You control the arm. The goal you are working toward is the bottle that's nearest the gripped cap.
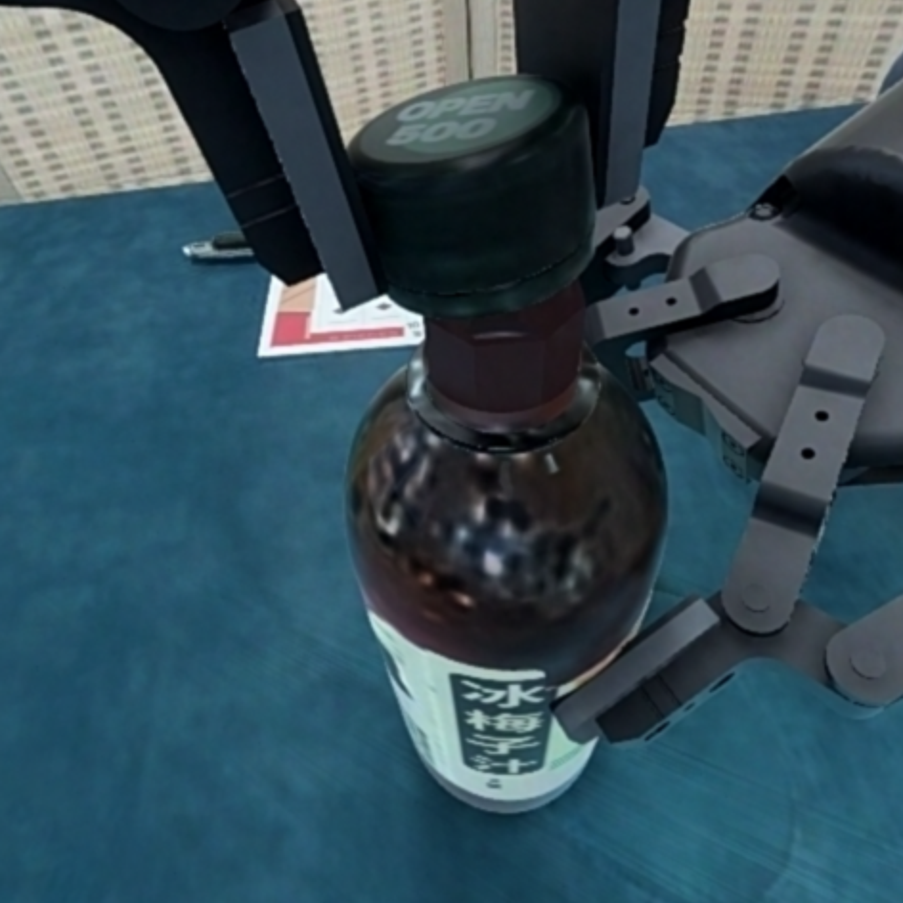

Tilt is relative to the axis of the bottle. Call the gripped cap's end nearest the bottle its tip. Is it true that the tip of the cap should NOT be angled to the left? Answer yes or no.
no
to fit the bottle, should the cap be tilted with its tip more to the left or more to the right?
left
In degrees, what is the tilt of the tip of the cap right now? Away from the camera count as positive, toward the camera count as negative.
-6°
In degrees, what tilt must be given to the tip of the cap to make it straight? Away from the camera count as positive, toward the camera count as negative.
+6°
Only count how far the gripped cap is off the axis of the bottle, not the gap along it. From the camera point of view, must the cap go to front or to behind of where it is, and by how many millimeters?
To behind, 1 mm
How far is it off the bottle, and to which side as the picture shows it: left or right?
2 mm to the left
